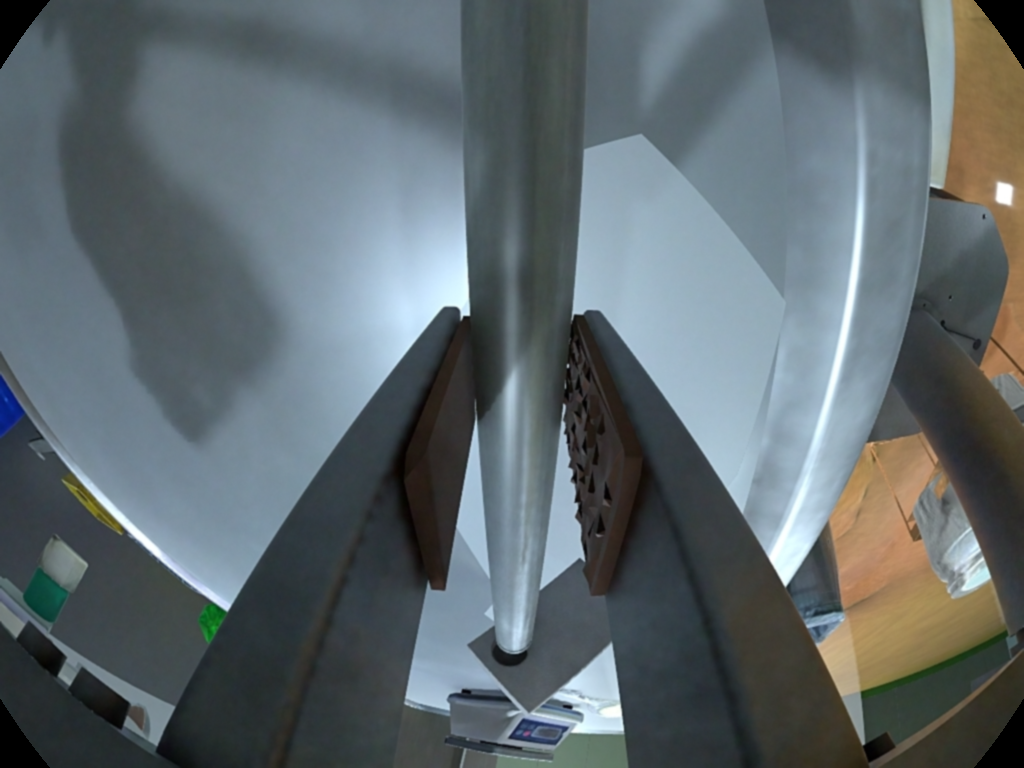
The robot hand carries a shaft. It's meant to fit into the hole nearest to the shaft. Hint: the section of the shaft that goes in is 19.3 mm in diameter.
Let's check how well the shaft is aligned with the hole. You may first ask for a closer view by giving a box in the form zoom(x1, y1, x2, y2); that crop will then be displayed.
zoom(440, 580, 550, 690)
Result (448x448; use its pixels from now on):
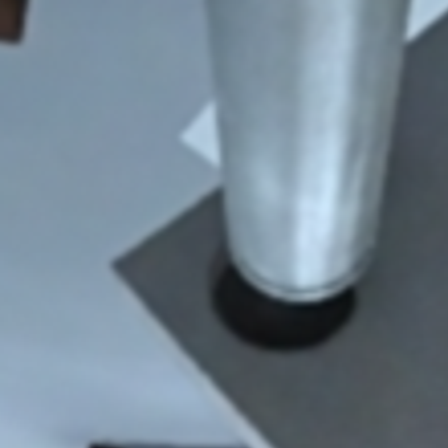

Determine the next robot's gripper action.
Move the shaft 2 mm left and 2 mm down in the image. Then guide it straight in.

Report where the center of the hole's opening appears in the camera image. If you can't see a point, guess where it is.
(283, 282)

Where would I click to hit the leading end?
(301, 236)

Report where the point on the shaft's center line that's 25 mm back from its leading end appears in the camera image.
(302, 178)

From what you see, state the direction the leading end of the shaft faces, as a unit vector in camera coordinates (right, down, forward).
[0.00, 0.79, 0.61]

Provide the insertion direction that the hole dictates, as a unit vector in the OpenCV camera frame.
[-0.01, 0.77, 0.63]

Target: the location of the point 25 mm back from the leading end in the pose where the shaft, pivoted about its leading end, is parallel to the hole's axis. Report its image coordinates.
(303, 183)

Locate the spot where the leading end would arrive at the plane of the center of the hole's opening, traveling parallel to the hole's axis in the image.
(300, 270)

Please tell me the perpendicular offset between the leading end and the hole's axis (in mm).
3
